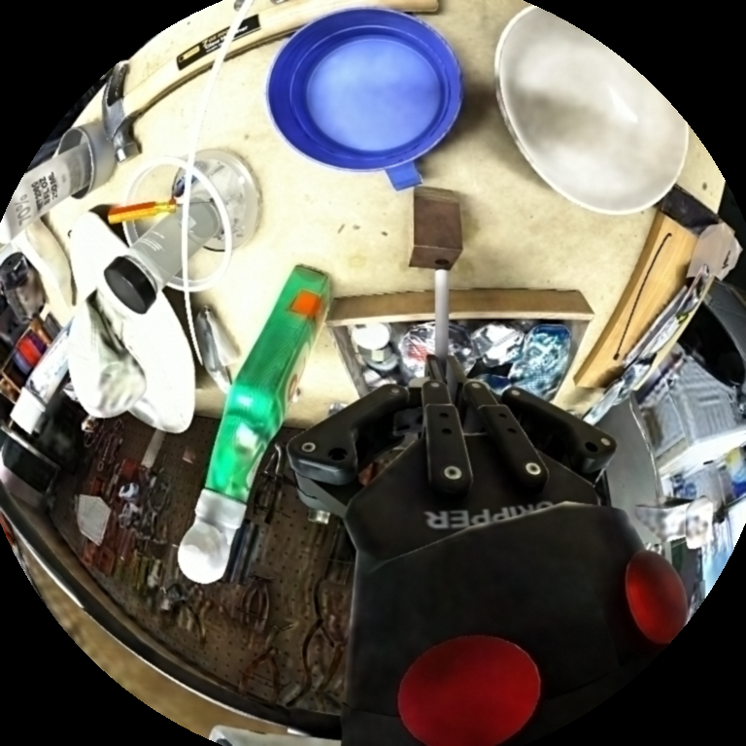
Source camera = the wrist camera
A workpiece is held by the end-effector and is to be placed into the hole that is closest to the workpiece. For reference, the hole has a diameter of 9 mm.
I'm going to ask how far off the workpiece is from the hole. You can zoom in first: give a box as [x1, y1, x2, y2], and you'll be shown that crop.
[390, 230, 490, 330]
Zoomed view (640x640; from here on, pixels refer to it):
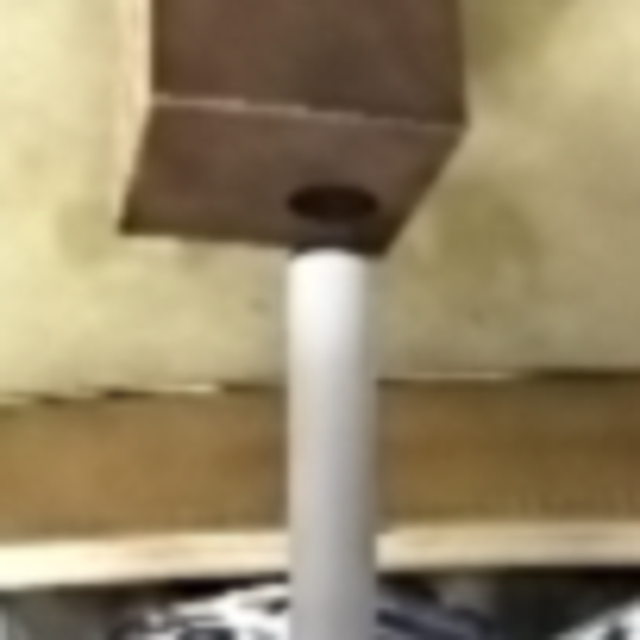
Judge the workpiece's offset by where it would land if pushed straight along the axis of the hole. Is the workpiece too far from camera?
No
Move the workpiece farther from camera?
Yes
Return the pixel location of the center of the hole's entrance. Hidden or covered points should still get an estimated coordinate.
[332, 203]
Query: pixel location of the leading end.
[328, 254]
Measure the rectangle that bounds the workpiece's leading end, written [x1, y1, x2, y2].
[286, 239, 370, 269]
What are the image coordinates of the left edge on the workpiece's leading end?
[286, 254]
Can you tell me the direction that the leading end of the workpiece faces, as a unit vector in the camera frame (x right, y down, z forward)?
[0.03, -1.00, -0.02]
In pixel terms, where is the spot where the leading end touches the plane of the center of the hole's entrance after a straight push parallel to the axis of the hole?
[327, 188]
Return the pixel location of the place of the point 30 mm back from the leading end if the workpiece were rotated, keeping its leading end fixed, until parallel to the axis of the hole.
[329, 553]
